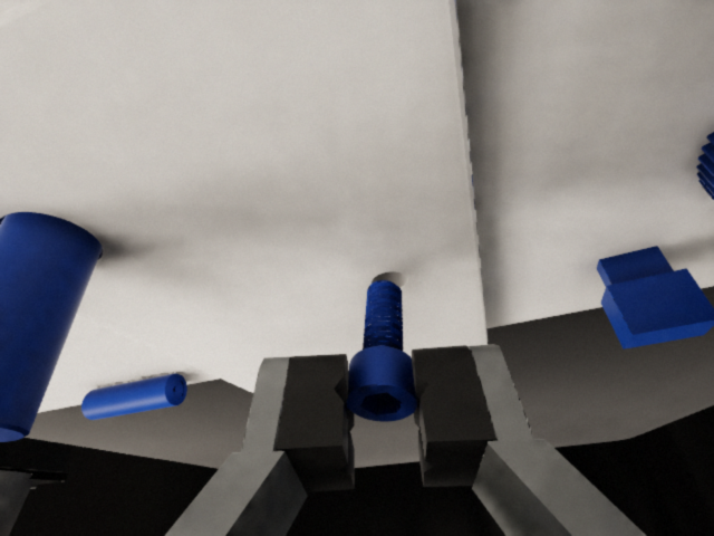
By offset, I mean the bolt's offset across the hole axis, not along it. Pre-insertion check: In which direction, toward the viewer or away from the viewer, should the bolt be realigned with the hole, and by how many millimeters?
Away from the viewer, 7.0 mm
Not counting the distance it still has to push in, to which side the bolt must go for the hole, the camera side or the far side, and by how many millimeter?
To the far side, 7.0 mm.
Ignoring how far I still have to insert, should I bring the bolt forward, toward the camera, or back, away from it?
I should bring it back.
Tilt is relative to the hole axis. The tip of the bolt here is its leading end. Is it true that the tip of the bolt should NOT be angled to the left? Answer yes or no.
no
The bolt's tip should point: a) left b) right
a
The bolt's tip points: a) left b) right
b
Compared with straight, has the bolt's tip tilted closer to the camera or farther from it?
Farther from the camera.
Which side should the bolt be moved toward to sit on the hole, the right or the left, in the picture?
right
